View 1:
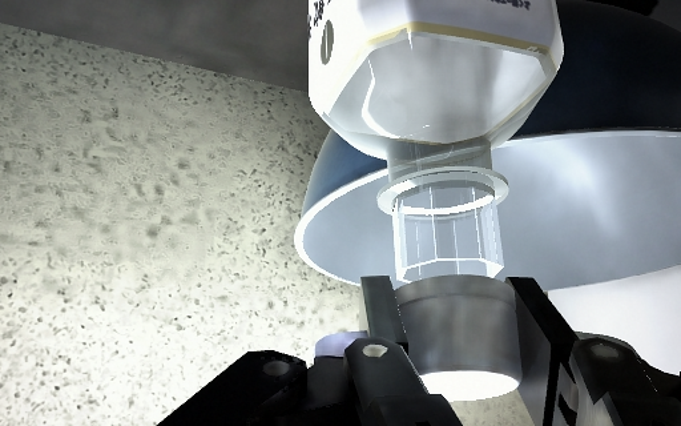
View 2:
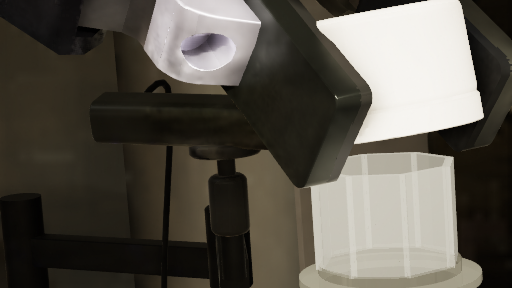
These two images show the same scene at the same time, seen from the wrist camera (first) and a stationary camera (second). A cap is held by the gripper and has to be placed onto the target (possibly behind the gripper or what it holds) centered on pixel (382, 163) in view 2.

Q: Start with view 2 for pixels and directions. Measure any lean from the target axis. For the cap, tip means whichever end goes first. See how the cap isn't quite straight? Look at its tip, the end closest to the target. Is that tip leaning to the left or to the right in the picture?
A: Right
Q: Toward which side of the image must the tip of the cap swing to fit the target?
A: Left
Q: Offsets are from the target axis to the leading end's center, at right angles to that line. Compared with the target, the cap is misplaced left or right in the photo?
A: Right
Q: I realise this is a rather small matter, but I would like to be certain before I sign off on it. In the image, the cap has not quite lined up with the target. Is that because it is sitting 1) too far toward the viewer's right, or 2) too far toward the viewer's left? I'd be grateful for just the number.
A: 1
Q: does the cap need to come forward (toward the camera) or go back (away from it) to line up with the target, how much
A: back, 2 mm
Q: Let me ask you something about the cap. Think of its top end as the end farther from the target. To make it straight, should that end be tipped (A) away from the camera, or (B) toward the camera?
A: B
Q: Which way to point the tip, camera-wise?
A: Away from the camera.
